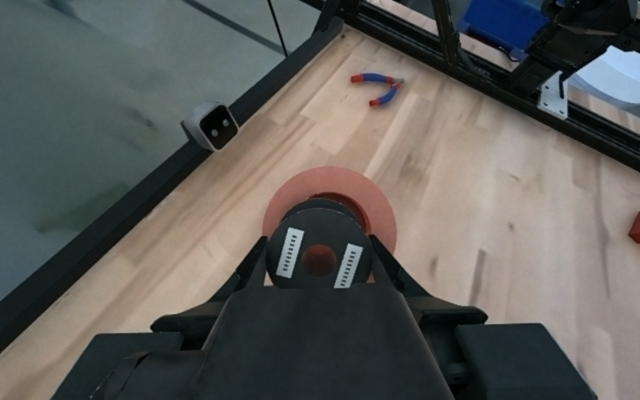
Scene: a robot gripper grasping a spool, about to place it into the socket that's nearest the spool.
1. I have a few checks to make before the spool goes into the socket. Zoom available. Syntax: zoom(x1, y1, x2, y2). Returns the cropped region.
zoom(230, 120, 430, 320)
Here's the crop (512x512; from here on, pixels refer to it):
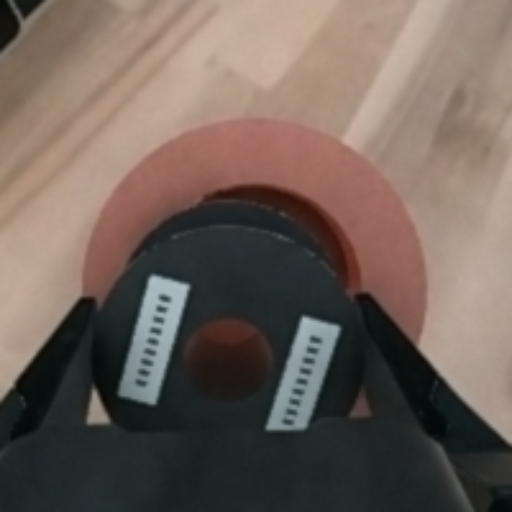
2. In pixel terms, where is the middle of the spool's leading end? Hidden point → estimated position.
x=228, y=310
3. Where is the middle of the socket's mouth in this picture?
x=254, y=291
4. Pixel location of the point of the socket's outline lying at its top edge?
x=254, y=183
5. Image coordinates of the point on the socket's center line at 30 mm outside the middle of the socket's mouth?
x=258, y=305
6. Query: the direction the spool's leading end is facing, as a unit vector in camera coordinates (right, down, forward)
[0.01, -0.19, 0.98]
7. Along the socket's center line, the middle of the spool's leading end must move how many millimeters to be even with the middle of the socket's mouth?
Hard to tell when looking along the axis: about 7 to 29 mm. A look from the side would settle it.
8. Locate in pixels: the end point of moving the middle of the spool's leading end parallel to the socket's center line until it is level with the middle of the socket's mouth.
x=229, y=304
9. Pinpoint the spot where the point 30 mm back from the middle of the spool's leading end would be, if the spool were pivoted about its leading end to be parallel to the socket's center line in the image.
x=228, y=329
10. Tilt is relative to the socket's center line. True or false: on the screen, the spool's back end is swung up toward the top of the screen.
False
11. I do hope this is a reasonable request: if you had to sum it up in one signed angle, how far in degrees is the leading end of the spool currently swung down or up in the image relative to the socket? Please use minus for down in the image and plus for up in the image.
+11°
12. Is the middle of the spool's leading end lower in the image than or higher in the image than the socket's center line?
Lower
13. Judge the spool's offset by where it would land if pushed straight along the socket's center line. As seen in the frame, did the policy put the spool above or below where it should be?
Below
